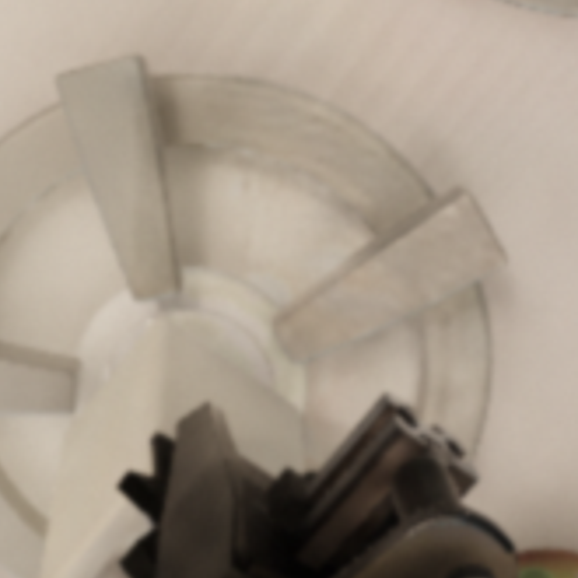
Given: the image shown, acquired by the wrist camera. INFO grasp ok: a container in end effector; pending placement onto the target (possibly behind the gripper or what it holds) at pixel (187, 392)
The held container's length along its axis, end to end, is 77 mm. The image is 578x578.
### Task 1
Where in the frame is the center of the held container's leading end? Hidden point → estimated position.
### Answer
(179, 428)

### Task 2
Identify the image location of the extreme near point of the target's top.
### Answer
(203, 310)

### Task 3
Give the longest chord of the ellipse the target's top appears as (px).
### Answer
172

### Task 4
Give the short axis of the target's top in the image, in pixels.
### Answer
160

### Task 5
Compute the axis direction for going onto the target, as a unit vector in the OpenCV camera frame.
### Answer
[0.07, -0.14, 0.99]

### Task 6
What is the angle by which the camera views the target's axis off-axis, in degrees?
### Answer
20

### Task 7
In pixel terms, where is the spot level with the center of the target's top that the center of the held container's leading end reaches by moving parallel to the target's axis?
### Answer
(184, 402)

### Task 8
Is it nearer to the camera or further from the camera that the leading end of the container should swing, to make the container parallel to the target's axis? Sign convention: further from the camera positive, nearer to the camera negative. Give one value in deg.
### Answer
3

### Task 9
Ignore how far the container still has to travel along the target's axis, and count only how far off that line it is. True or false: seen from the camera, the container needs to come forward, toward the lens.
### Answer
True

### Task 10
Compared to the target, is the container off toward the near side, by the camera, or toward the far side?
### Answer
Toward the far side, 2 mm.
